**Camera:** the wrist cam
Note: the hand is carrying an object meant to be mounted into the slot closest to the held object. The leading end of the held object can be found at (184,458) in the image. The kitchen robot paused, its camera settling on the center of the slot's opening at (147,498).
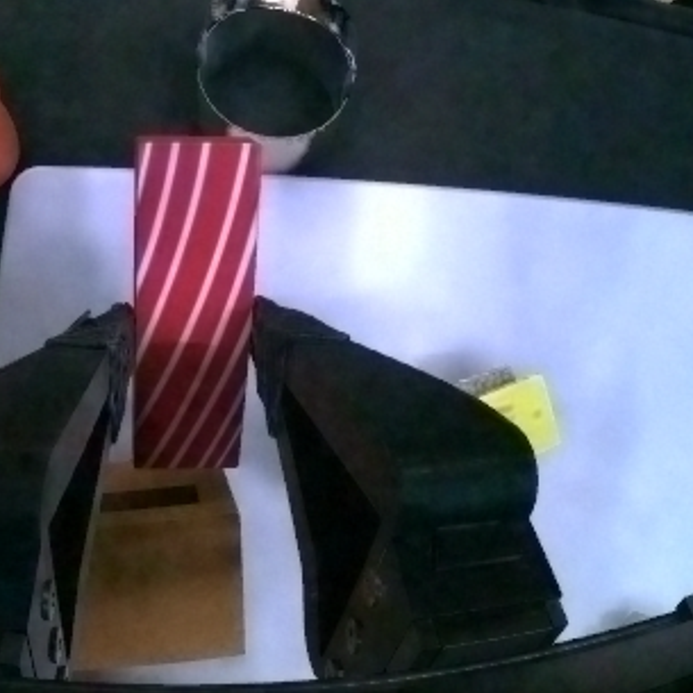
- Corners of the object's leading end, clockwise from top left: (131,447), (231,444), (238,468), (133,472)
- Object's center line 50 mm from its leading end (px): (194,260)
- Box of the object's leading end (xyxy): [131, 444, 238, 472]
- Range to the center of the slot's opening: 17.9 cm
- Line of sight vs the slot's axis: 64°
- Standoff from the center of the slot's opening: 14.5 mm
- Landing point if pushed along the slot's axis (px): (188,511)

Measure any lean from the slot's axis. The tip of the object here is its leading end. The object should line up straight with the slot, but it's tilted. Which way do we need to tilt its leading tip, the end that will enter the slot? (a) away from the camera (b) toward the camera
b

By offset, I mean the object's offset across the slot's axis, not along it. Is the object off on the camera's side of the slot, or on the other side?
the camera's side

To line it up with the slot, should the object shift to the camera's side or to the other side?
the other side

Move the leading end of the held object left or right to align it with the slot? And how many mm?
Left, 10.1 mm

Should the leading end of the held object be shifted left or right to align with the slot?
Left

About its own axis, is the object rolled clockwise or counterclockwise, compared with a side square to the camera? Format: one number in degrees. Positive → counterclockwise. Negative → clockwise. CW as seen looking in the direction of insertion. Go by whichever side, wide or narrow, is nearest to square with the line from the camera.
9

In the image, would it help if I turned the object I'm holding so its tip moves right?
Yes

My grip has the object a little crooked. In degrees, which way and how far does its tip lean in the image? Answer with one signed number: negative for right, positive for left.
6°
